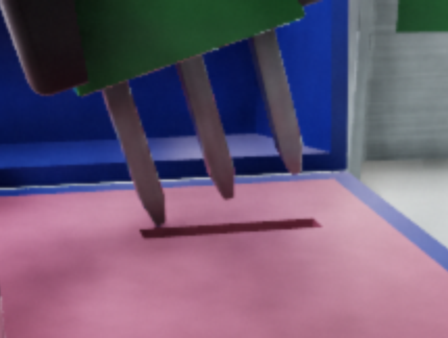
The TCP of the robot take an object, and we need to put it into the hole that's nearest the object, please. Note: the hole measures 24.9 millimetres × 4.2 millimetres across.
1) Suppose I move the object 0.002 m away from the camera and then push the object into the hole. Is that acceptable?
No. That move goes the wrong way. Swing the object's back end 16 degrees right and 4 degrees away from the camera, pivoting on its bottom. Roll it 2 degrees clockwise, as seen from its back end. Shift the object 0.002 m toward the camera. Then slide it straight in.
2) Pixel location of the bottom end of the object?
[229, 198]
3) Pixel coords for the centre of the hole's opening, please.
[232, 228]
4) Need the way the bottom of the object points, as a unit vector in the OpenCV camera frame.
[0.26, 0.82, 0.51]
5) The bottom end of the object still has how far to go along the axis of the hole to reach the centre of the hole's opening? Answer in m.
0.003 m
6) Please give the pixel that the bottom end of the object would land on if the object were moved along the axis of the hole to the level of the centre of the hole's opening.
[228, 223]
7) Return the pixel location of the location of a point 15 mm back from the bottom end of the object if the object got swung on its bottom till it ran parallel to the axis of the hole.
[230, 85]
